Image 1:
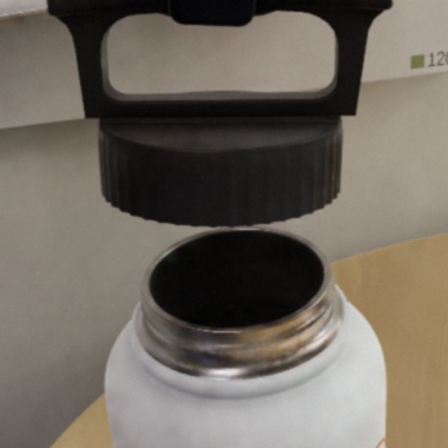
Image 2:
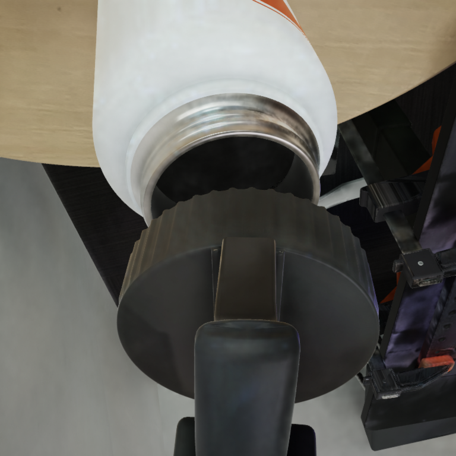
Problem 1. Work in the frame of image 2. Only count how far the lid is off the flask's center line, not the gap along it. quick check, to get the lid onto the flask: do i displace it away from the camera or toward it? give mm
toward the camera, 2.2 mm

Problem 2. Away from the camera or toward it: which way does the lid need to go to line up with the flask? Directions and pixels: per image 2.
toward

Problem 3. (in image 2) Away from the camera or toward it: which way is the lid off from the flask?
away

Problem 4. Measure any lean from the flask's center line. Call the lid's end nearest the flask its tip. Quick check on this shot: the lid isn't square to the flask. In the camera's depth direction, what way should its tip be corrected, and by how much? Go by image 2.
Toward the camera, 5.3°

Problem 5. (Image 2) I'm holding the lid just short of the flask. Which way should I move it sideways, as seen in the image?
Right.

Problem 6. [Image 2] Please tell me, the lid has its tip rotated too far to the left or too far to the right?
Too far to the right.

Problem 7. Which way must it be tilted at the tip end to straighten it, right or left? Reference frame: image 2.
left
